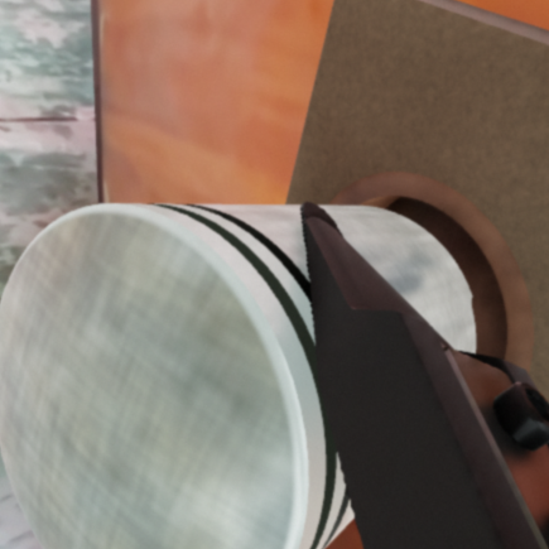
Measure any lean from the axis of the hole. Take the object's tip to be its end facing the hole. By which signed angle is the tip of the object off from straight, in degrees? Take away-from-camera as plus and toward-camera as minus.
+18°
